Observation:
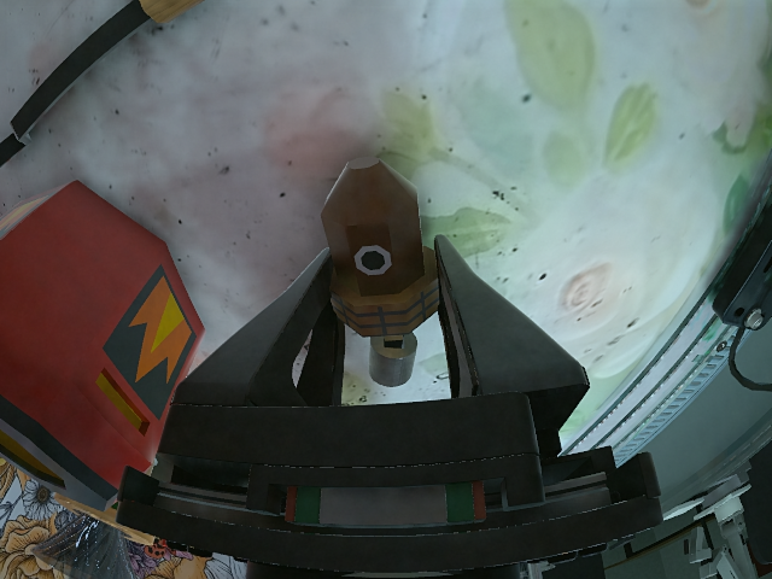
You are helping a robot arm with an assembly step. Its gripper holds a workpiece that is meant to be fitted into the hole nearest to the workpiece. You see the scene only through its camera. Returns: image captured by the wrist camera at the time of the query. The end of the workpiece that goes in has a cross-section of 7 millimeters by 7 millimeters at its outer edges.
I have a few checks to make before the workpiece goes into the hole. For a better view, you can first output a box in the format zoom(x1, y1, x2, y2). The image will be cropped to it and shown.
zoom(340, 240, 470, 370)
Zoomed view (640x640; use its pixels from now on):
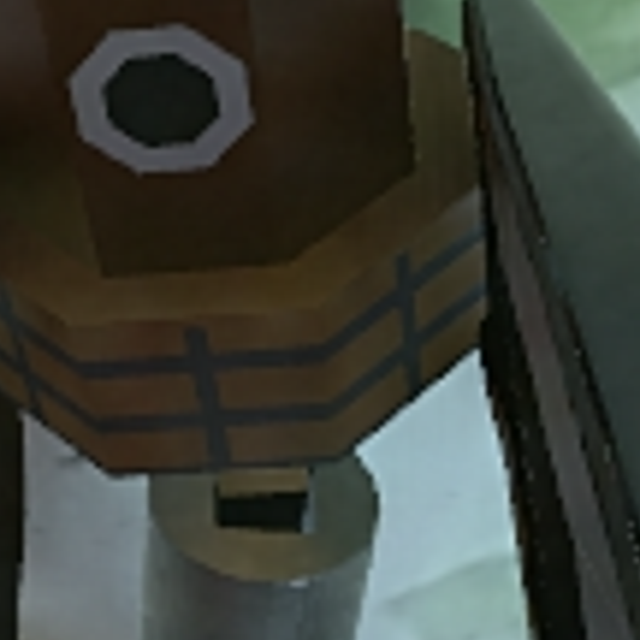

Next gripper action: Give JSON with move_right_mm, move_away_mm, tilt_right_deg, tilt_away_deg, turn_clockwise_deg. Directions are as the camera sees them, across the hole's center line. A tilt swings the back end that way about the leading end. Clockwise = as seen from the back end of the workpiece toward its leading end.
{"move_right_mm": 0.3, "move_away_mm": -2.0, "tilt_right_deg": 12, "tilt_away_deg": 3, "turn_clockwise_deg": -2}

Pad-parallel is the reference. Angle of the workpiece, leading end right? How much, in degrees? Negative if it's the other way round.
-1

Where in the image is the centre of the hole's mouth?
(264, 494)

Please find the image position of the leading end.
(265, 462)

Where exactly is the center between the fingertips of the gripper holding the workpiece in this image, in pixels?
(217, 88)

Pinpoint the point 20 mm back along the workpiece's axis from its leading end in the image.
(231, 276)

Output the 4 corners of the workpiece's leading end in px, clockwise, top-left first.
(223, 433), (309, 427), (308, 492), (220, 498)

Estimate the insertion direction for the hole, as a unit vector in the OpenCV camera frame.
[-0.07, 0.78, 0.62]

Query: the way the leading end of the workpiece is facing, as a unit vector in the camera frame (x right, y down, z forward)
[0.14, 0.75, 0.64]

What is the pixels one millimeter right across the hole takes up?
12.6

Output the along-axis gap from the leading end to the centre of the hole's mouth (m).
0.0015

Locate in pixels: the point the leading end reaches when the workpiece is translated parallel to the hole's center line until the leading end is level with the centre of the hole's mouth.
(263, 476)
